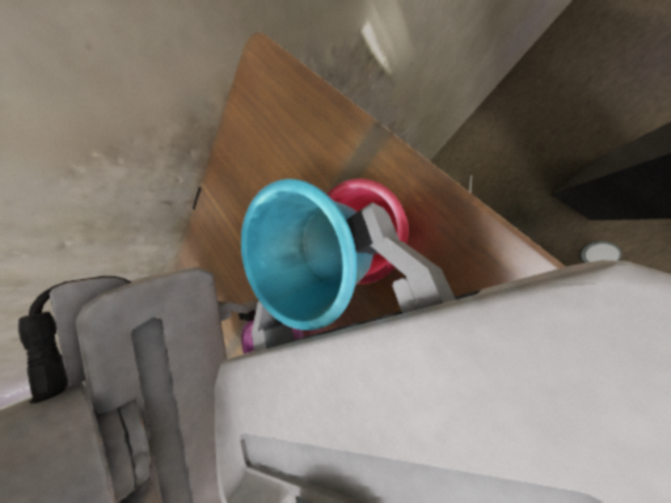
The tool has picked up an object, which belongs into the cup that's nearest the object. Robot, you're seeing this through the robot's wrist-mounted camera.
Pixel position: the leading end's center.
(335, 245)
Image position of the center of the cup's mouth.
(352, 233)
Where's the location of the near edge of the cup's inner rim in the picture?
(397, 226)
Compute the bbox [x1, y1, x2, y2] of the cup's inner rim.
[317, 187, 397, 276]
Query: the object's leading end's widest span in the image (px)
84 px
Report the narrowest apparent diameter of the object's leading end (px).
70 px
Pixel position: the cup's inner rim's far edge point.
(317, 238)
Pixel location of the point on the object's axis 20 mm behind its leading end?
(317, 250)
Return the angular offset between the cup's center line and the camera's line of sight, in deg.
28 deg
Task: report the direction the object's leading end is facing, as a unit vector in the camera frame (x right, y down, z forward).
[0.53, -0.16, 0.83]
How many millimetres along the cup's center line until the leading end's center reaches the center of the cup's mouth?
6.2 mm
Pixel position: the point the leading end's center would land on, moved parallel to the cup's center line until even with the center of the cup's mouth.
(340, 245)
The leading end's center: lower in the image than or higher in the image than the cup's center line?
Lower
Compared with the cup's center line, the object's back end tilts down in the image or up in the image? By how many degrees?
Down, 2 deg
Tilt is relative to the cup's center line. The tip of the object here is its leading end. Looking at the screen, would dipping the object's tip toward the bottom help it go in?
Yes
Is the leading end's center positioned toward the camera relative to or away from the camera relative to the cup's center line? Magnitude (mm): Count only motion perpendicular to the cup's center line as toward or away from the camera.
Away, 11.2 mm
